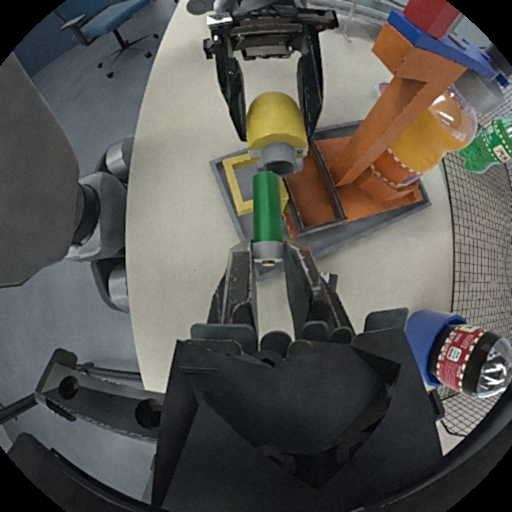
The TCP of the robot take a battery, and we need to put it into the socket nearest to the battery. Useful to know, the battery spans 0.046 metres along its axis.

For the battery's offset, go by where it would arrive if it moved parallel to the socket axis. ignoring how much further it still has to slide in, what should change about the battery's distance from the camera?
make it farther
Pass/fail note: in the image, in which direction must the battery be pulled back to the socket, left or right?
Right
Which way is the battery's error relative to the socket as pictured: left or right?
Left
